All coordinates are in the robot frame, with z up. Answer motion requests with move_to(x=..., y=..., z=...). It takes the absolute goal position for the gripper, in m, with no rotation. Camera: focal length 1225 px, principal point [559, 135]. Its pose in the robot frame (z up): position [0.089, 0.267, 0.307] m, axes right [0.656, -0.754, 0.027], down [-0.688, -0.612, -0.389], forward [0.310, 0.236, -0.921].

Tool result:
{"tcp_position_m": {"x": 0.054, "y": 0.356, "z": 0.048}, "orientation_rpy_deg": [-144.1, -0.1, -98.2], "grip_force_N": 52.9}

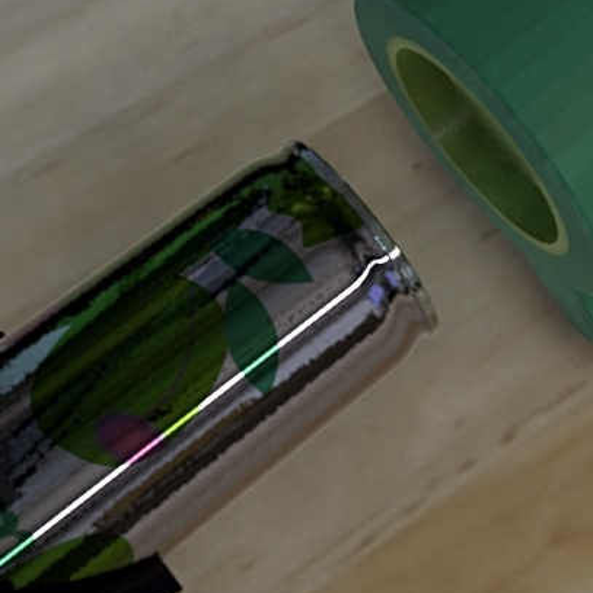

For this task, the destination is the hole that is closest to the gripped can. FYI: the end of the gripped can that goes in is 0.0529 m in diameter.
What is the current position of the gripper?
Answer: {"x": 0.054, "y": 0.356, "z": 0.048}
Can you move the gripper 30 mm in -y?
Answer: move_to(x=0.054, y=0.326, z=0.048)
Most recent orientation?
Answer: [-144.1, -0.1, -98.2]
